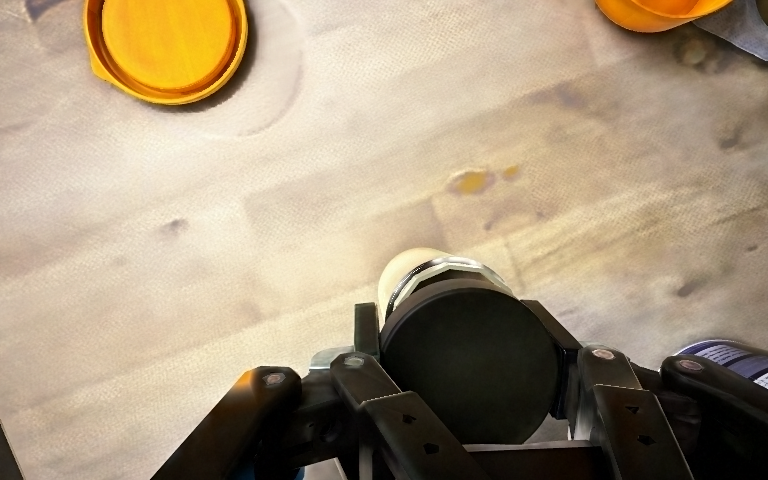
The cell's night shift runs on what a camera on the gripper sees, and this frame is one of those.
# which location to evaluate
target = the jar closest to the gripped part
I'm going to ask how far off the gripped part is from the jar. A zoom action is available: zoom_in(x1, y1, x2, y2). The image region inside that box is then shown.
zoom_in(280, 180, 550, 450)
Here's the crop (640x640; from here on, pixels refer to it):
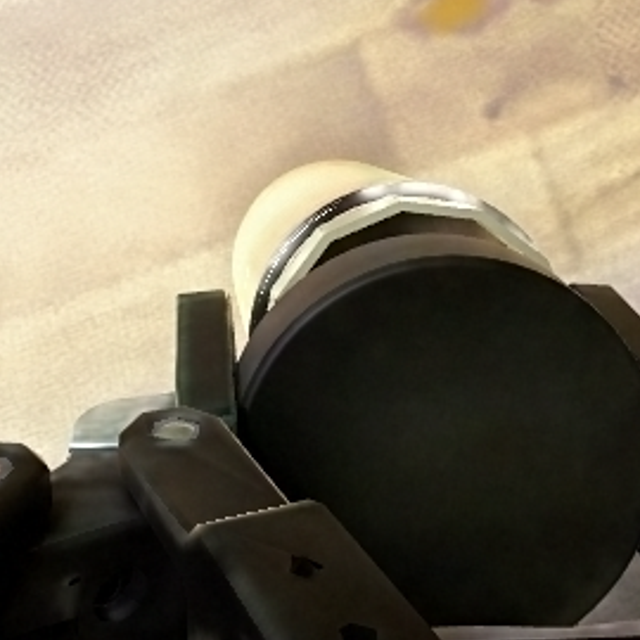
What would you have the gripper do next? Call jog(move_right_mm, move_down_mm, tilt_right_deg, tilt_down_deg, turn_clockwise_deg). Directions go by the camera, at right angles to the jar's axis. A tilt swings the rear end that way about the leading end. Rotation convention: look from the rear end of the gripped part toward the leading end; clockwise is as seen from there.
jog(3.1, -4.9, -1, -5, 0)
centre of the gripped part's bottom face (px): (424, 430)
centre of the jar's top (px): (422, 357)
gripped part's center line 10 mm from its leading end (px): (442, 462)
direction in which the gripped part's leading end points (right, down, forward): [-0.05, -0.13, 0.99]
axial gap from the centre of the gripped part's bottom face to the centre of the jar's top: 18.3 mm
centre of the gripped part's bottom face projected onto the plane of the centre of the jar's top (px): (399, 392)
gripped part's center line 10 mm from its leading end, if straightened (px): (441, 455)
